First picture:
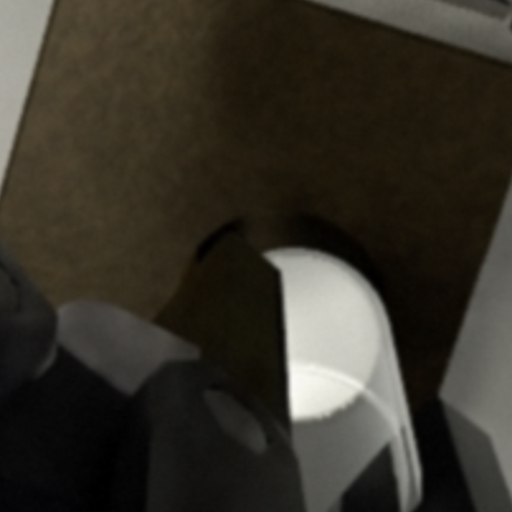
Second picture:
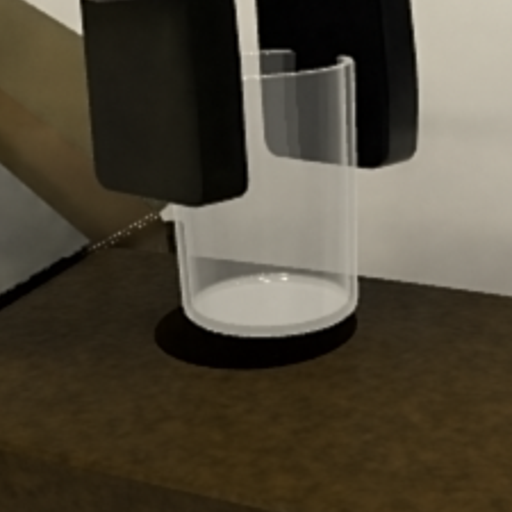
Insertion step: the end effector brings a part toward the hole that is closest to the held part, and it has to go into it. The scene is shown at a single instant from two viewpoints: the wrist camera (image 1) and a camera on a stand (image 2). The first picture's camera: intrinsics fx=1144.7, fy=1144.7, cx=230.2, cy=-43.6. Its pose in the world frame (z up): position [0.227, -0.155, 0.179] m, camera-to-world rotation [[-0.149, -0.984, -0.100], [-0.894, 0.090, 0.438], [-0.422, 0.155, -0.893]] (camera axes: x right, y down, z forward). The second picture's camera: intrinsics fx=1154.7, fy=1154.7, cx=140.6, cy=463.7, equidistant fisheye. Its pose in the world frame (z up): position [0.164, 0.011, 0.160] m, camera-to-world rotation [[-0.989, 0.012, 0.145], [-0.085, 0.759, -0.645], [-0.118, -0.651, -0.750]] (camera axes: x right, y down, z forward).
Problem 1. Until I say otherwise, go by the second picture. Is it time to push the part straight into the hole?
Not yet. Tilt the part's back end 3° towards the camera, pivoting on its leading end. Move the part 2.1 mm left and 1.3 mm towards the camera. Then push it straight in.
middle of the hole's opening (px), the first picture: (282, 315)
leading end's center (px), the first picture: (295, 336)
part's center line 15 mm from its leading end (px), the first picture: (294, 398)
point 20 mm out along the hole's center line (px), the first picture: (268, 394)
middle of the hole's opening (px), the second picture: (255, 325)
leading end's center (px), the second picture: (270, 307)
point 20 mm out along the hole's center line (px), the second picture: (243, 172)
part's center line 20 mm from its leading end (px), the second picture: (262, 153)
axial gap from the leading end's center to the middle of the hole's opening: 1.7 mm
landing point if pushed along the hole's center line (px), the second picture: (271, 320)
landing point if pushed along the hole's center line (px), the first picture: (296, 330)
